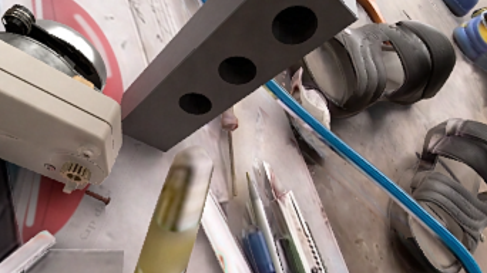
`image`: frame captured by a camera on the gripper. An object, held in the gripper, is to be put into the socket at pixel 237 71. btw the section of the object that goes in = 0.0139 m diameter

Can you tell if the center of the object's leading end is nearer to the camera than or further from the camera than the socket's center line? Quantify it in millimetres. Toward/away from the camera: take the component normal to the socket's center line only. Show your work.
Leading end at (198, 149), socket at (237, 71)
Gap along the axis ≈ 43.9 mm
Pushed straight in, it lands at (209, 56)
Its miss has a component of 11.7 px nearer to the camera
Scale that way ≈ 1.84 px/mm
Offset = 11.7 / 1.84 = 6.4 mm
=> 6.4 mm nearer
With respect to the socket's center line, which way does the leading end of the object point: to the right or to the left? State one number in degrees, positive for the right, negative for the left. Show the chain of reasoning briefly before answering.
Leading end at (198, 149)
30 mm back along its center line: (172, 232)
If it were straight, that would be at (187, 234)
The difference has a component of 15.5 px to the left
At about 3.35 px/mm, that's 15.5 / 3.35 = 4.6 mm
Its back end leans asin(4.6 / 30) = 9° that way, so its leading end points to the right
=> 9
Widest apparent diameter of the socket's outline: 38 px
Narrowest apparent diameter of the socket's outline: 28 px
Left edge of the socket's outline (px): (218, 69)
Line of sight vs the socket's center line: 45 degrees
